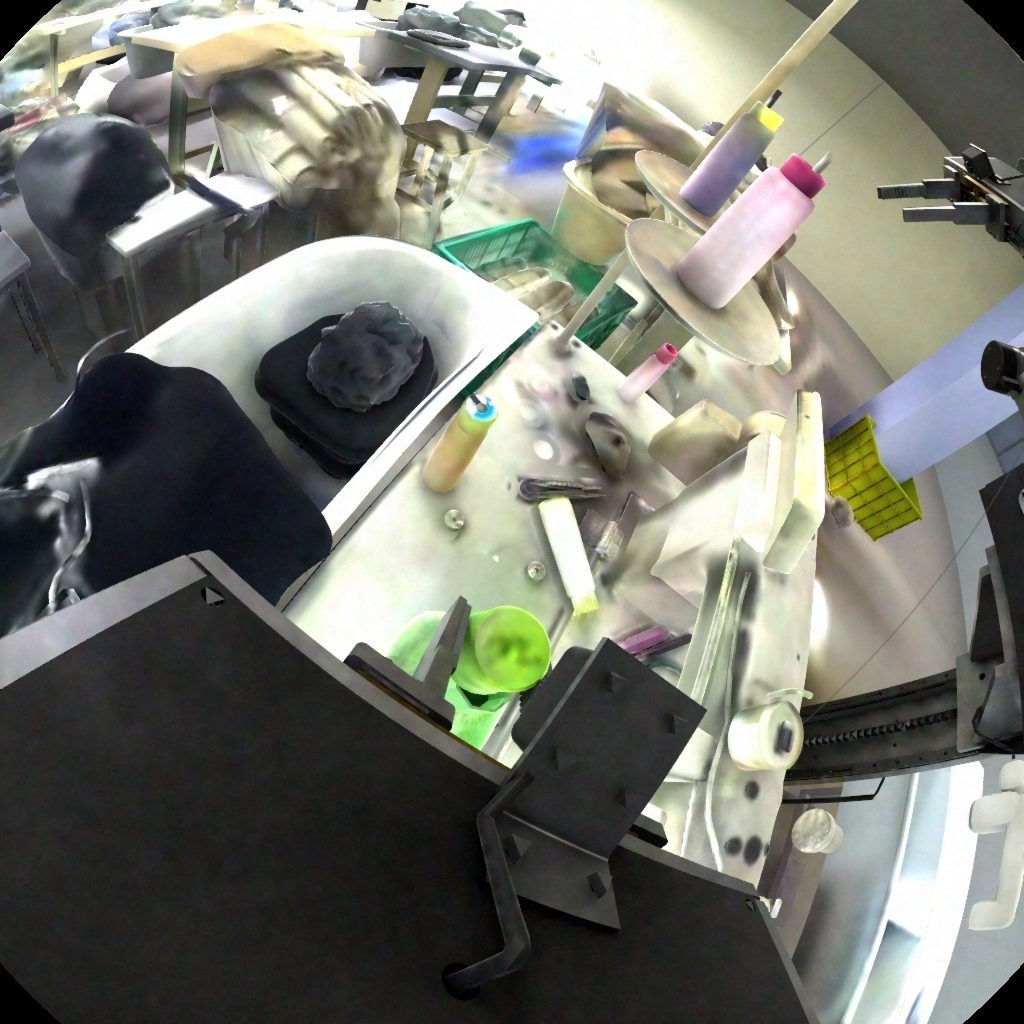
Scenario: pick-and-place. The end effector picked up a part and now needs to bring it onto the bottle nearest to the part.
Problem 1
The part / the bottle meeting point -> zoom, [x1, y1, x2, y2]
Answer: [330, 560, 530, 760]
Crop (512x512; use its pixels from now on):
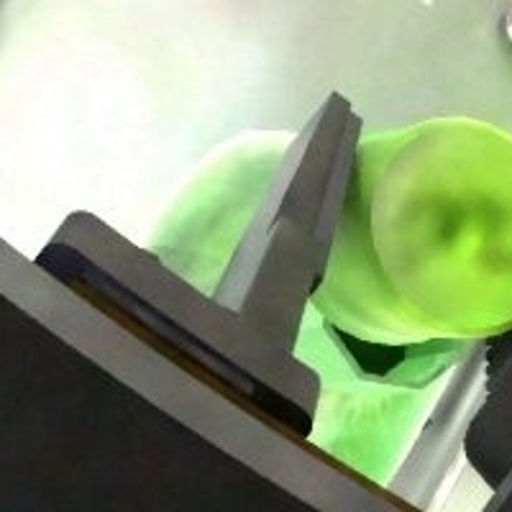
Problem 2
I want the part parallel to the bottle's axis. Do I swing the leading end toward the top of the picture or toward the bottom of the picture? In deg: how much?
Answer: 1° down
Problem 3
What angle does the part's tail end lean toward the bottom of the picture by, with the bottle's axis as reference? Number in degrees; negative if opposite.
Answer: 1
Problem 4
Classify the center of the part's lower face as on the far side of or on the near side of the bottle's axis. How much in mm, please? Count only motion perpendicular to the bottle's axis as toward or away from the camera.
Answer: 4 mm to the near side
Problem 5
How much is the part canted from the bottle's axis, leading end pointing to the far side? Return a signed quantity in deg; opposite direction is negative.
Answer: 1
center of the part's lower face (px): (388, 237)
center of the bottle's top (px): (402, 308)
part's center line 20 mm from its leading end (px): (433, 221)
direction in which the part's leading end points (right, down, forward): [-0.40, 0.39, 0.83]
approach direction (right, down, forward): [-0.41, 0.41, 0.81]
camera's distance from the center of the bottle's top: 22.3 cm
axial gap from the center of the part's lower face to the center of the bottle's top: 15 mm
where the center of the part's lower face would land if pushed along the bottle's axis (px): (360, 249)
